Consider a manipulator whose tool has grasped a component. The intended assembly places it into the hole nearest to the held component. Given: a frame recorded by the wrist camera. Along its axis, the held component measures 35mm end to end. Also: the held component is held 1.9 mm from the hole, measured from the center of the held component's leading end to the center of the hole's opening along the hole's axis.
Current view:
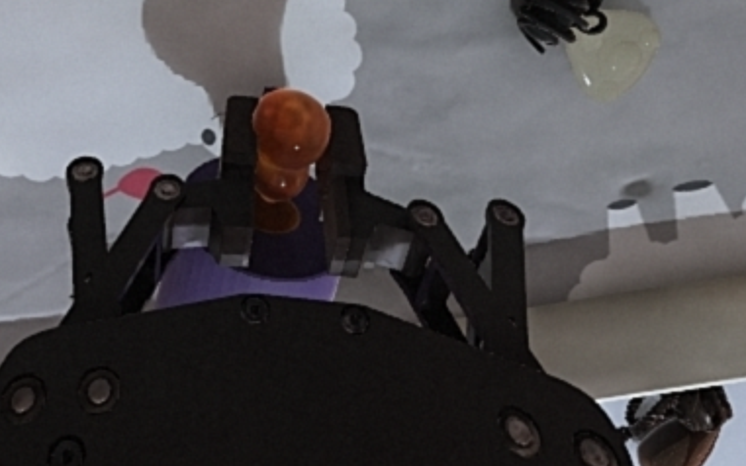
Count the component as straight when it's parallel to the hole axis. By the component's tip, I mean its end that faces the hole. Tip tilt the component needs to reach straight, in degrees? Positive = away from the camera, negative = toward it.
-20°

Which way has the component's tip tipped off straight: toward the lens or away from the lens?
Away from the lens, by 20°.

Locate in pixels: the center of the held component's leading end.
x=270, y=196

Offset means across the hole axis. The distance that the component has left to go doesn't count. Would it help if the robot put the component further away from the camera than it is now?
No

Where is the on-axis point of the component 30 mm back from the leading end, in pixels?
x=292, y=119

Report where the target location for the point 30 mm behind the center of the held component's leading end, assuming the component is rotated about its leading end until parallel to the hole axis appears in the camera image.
x=297, y=91

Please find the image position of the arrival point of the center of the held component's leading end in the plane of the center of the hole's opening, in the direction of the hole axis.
x=268, y=202

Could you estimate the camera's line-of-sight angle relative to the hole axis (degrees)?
53 degrees

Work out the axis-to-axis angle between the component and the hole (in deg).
20 degrees
